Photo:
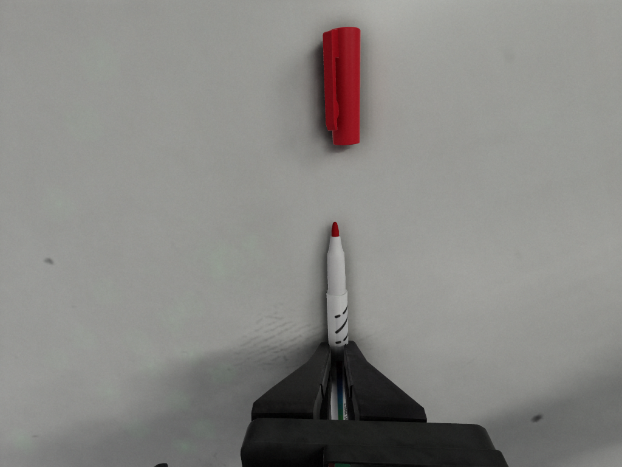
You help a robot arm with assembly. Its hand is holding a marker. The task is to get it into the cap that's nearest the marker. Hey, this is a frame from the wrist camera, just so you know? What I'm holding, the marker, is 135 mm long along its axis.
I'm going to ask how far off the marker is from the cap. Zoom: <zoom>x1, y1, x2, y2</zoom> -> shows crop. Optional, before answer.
<zoom>190, 100, 410, 320</zoom>
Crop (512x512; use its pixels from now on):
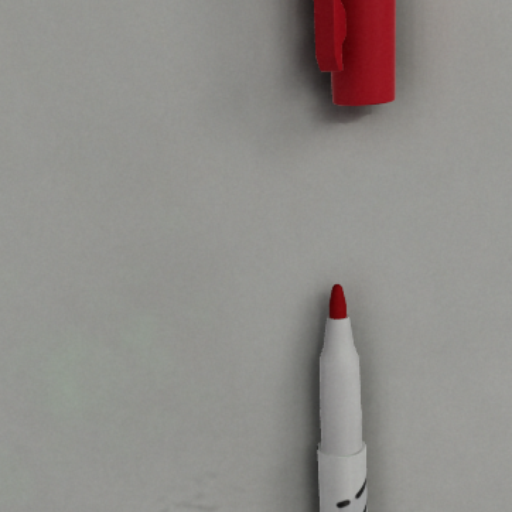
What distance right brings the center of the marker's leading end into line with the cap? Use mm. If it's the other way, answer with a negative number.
6.0
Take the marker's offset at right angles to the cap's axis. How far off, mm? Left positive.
6.0 mm
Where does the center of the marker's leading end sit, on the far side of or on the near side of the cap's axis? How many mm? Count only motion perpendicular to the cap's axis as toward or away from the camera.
Unclear from this view: probably between 5.0 mm to the near side and 5.0 mm to the far side. A closer look or another angle would help.
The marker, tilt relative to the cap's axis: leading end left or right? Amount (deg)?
1 degree right
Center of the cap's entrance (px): (363, 102)
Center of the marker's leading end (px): (337, 283)
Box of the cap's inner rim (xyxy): [337, 98, 391, 105]
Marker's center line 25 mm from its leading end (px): (340, 401)
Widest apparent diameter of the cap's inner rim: 54 px
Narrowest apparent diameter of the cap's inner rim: 6 px
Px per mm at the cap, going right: 5.8
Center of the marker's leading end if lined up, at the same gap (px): (368, 287)
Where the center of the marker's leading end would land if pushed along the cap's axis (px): (329, 102)
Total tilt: 2 degrees
